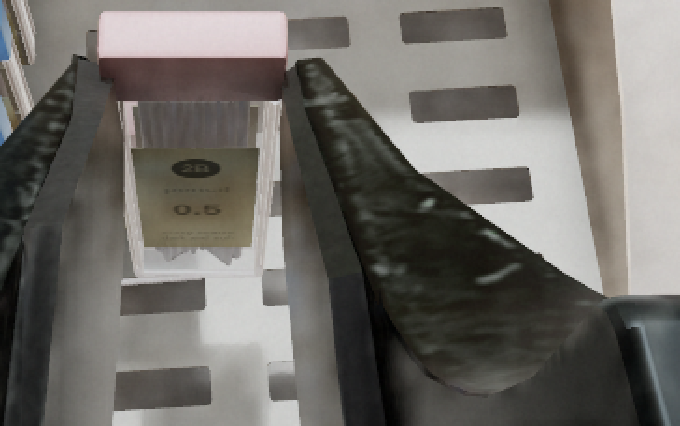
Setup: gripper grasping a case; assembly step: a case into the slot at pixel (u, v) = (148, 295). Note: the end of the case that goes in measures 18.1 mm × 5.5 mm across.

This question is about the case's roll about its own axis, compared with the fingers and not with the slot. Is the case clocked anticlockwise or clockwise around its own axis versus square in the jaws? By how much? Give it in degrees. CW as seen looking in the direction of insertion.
Clockwise, 1°

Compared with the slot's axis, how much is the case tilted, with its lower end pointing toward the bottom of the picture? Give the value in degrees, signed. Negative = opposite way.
1

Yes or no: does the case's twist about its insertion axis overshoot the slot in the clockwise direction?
Yes

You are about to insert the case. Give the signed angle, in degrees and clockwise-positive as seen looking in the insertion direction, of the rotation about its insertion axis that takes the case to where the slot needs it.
-3°

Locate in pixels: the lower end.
(198, 259)

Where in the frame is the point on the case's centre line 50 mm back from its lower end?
(195, 125)

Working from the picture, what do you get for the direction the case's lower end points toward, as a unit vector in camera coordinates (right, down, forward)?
[-0.01, 0.47, 0.88]

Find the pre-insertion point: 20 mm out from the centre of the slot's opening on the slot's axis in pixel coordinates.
(141, 258)

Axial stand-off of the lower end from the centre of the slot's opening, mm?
Can't tell exactly when looking along the axis: about 9 to 32 mm. A side view would help.

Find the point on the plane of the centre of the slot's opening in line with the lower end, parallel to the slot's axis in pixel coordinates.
(201, 293)

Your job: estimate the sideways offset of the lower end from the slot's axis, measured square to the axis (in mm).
8.1 mm

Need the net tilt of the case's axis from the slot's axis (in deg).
1°
